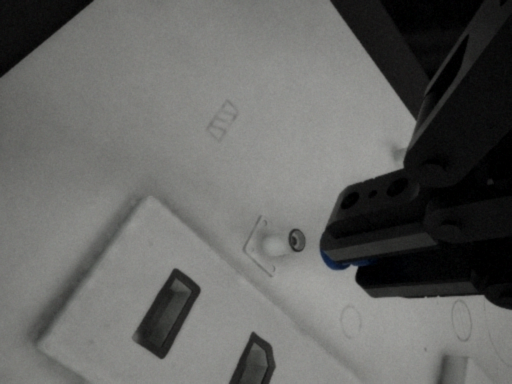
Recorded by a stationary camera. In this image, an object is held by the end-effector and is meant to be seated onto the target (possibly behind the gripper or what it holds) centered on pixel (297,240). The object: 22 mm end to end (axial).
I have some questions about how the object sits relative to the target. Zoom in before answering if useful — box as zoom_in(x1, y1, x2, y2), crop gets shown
zoom_in(270, 200, 370, 300)
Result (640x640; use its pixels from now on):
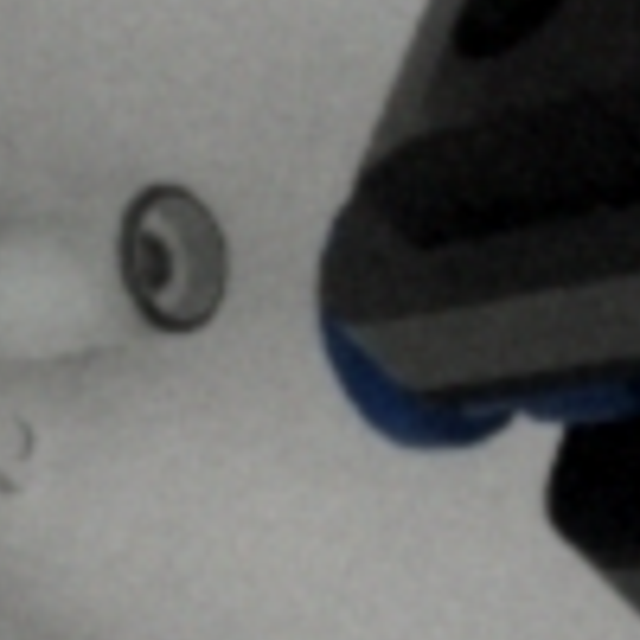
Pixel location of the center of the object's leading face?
(405, 315)
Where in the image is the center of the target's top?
(179, 257)
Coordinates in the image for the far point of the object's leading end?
(491, 298)
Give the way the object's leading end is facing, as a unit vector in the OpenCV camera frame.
[-0.63, 0.22, 0.75]
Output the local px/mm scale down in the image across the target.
18.1
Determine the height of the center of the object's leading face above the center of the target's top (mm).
12.2 mm
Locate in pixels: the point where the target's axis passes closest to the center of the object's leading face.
(346, 226)
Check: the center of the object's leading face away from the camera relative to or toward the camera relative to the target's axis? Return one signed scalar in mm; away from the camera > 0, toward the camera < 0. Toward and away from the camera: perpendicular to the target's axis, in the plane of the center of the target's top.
3.4
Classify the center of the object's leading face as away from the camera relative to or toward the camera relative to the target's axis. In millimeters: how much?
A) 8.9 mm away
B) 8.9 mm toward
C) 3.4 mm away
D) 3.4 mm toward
C
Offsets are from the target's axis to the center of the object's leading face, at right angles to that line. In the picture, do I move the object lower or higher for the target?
Move it higher in the picture.
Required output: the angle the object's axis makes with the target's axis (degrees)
1.9 deg
